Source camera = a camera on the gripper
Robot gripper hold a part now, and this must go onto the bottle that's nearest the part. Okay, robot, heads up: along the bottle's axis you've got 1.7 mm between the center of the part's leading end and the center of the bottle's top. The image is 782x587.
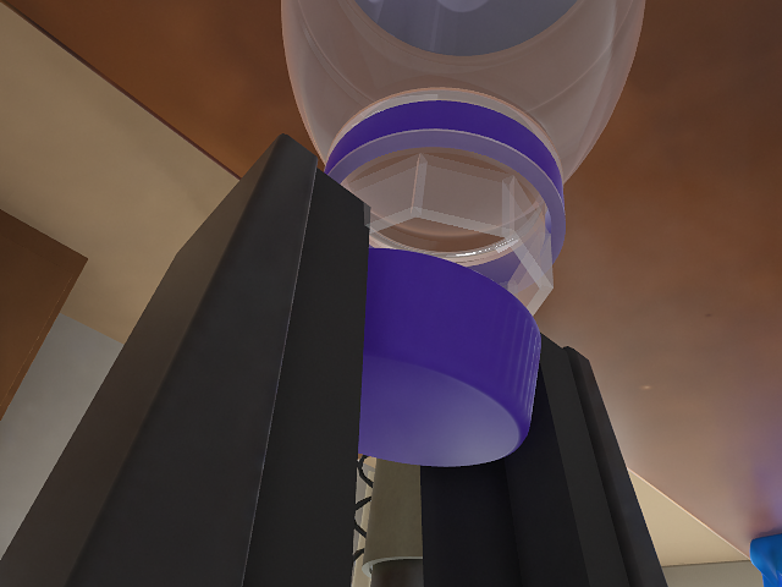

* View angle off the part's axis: 60 deg
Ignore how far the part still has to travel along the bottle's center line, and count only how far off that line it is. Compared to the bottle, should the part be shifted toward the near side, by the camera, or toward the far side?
Toward the near side, 6.4 mm.
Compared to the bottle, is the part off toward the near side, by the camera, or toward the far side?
Toward the far side, 6.4 mm.
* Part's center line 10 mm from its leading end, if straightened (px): (397, 402)
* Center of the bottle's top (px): (431, 290)
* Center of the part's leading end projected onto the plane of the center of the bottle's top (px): (407, 318)
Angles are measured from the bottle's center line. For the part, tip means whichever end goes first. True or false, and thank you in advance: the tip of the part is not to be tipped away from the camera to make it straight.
False
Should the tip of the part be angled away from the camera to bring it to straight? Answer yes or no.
yes
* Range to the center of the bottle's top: 7.1 cm
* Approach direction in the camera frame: [0.12, -0.80, 0.59]
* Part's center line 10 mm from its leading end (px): (389, 403)
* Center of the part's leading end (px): (405, 329)
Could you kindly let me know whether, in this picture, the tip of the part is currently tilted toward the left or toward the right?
The tip is tilted toward the right.
